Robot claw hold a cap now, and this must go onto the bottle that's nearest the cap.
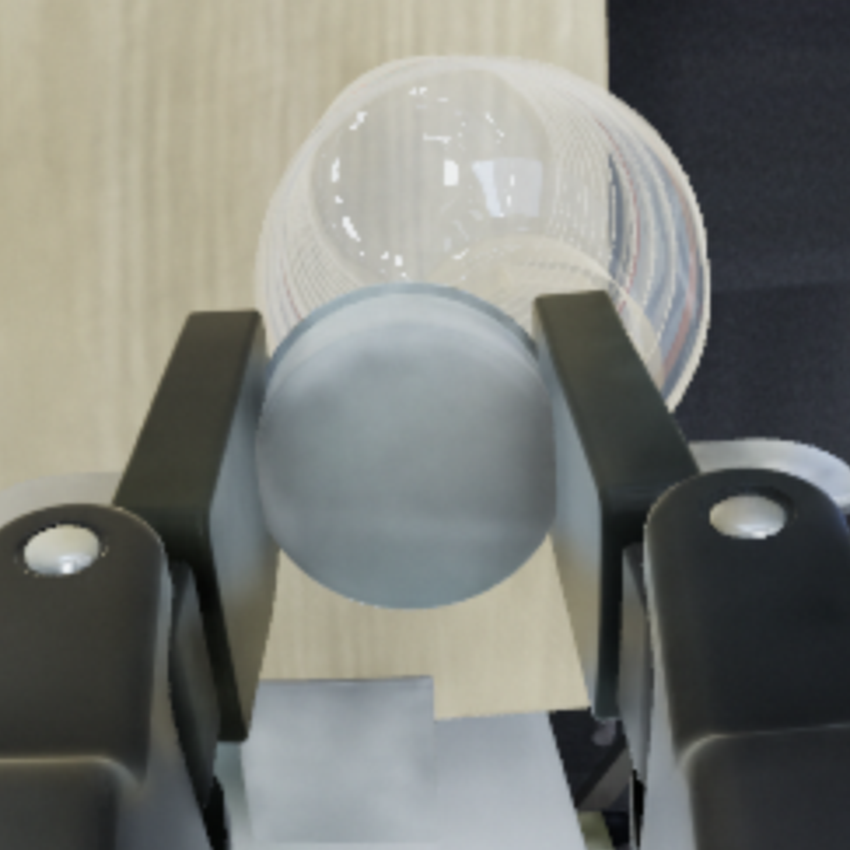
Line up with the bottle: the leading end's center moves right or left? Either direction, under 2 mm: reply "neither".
Right

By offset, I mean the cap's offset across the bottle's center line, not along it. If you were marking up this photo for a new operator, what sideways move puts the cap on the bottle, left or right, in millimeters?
Right, 13.0 mm

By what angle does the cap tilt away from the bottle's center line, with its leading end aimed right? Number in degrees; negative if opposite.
1

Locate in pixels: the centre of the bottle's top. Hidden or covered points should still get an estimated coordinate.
(538, 388)

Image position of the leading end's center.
(407, 429)

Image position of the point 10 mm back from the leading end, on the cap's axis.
(410, 469)

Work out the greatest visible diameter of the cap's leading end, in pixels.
308 px

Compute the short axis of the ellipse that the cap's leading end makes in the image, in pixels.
283 px

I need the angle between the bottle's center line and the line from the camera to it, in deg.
20°

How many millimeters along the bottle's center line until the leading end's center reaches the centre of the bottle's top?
2.5 mm
